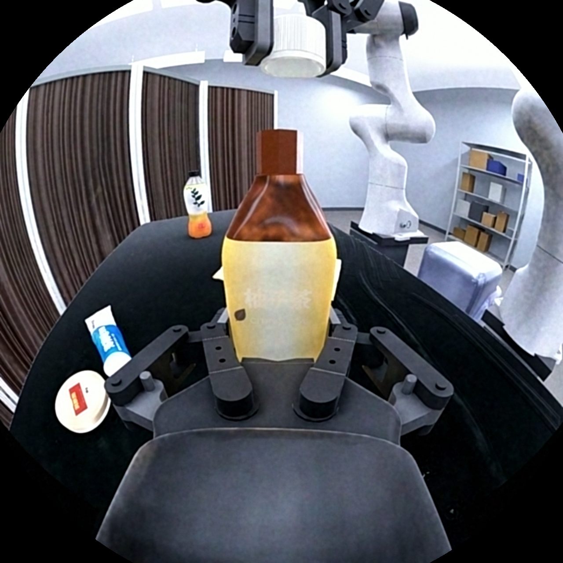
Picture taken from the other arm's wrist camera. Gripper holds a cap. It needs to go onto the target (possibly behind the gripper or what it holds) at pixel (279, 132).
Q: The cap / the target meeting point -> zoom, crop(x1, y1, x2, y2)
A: crop(240, 0, 390, 150)
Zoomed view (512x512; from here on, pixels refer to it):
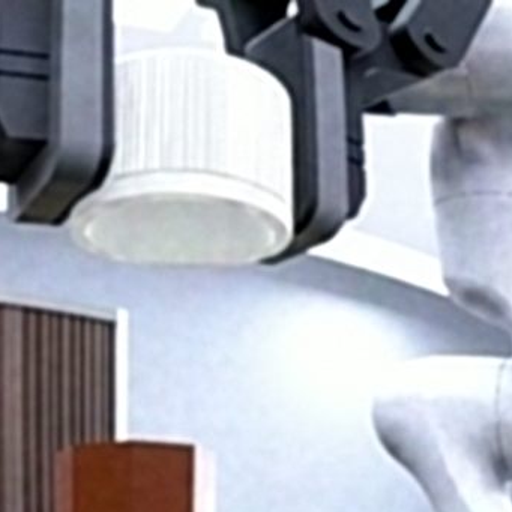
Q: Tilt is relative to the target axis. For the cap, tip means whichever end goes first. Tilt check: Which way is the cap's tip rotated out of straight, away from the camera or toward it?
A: The tip is rotated 2.1° away from the camera.
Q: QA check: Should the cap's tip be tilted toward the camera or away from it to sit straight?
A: The tip should be tilted 2.1° toward the camera.
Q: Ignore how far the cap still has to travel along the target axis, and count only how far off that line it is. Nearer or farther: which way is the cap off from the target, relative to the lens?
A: Nearer
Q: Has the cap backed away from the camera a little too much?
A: No
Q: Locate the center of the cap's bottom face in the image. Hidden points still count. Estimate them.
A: (180, 234)
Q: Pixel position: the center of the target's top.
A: (134, 452)
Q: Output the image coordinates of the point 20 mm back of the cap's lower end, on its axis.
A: (182, 124)
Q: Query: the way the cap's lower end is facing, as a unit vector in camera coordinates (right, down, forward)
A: [-0.02, 0.84, 0.54]
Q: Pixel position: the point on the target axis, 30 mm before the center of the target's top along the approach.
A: (134, 274)
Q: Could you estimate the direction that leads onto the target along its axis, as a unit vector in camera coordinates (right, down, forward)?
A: [0.00, 0.86, 0.51]
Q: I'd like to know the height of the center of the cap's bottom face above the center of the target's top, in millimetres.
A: 31.6 mm
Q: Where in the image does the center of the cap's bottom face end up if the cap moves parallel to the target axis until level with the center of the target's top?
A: (180, 439)
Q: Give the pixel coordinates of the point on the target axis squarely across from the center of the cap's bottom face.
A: (134, 265)
